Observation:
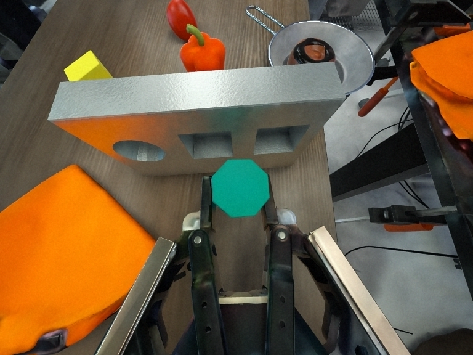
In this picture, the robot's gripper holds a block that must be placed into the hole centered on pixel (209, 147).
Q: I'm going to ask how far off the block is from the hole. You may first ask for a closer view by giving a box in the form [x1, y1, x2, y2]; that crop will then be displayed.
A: [130, 60, 320, 250]
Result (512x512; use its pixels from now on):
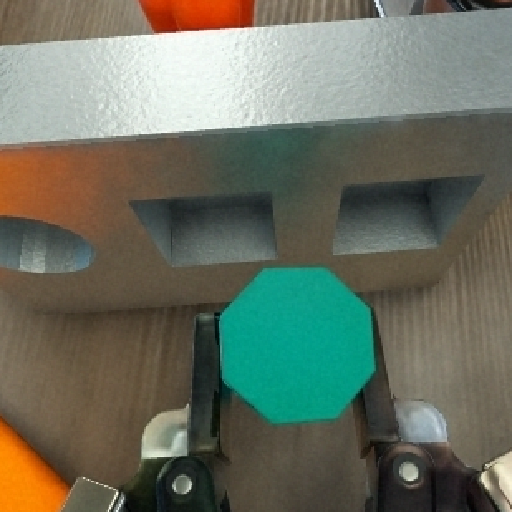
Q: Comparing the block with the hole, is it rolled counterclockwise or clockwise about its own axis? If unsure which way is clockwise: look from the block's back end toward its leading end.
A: Clockwise
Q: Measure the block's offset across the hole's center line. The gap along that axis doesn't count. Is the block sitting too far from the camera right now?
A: No
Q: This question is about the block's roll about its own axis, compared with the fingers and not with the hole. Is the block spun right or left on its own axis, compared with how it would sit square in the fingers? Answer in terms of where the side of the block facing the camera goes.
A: Right
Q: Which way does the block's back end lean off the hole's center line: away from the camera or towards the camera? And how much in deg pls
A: Away, 10.9°
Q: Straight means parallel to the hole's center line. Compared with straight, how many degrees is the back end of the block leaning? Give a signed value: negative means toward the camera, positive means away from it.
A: +10.9°
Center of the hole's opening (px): (213, 234)
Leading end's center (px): (281, 284)
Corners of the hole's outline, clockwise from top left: (127, 201), (271, 190), (277, 259), (170, 267)
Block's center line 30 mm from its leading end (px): (287, 390)
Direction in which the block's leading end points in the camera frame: [-0.06, -0.99, 0.12]
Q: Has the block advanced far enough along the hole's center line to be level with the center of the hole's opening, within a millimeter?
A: No
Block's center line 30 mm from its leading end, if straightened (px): (289, 389)
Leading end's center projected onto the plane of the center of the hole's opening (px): (277, 226)
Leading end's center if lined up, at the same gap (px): (214, 292)
